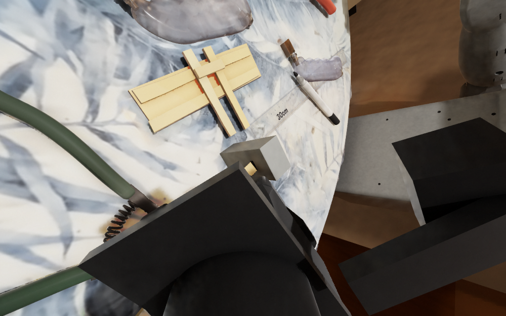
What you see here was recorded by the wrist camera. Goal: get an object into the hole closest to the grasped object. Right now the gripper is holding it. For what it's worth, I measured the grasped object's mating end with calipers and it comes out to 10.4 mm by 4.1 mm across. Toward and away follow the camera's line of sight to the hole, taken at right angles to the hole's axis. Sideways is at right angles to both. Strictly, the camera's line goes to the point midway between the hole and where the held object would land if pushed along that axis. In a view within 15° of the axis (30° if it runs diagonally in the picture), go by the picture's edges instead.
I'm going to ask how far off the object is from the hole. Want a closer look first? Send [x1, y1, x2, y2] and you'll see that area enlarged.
[200, 120, 300, 220]
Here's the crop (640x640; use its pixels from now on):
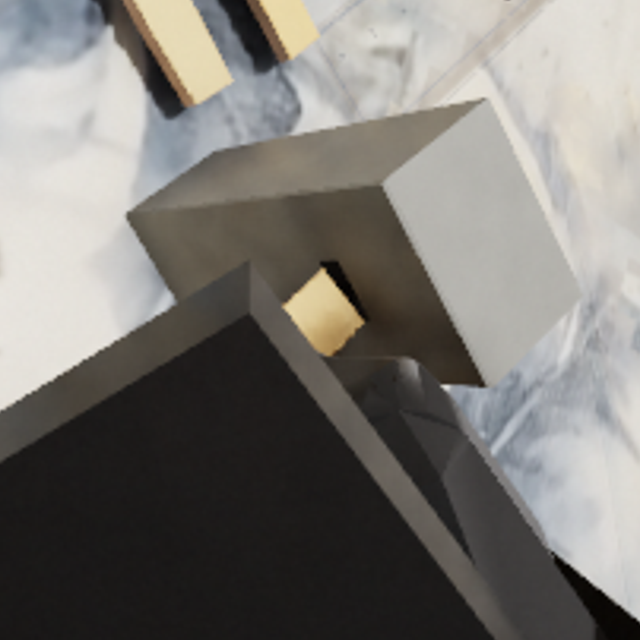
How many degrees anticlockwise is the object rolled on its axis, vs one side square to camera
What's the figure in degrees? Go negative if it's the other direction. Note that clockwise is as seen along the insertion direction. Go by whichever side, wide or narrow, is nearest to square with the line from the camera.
-4
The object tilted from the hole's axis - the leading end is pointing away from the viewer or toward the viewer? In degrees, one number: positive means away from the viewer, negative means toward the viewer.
-8
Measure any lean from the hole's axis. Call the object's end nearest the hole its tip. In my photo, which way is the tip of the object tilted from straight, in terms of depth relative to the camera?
Toward the camera
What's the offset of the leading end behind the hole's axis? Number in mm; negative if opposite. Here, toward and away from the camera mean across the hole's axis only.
0
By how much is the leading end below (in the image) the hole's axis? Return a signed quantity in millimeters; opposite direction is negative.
0
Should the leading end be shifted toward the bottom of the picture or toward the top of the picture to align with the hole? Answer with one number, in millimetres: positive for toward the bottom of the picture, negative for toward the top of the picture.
0
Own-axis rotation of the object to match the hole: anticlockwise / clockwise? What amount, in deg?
20° clockwise
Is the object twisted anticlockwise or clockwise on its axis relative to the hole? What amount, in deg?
20° anticlockwise
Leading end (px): [343, 296]
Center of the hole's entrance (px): [345, 291]
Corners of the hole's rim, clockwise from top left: [318, 260], [337, 260], [371, 322], [352, 321]
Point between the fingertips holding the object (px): [261, 377]
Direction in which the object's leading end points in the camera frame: [0.67, -0.63, 0.40]
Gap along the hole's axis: 1 mm
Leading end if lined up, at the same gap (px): [341, 294]
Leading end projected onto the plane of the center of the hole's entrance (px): [346, 293]
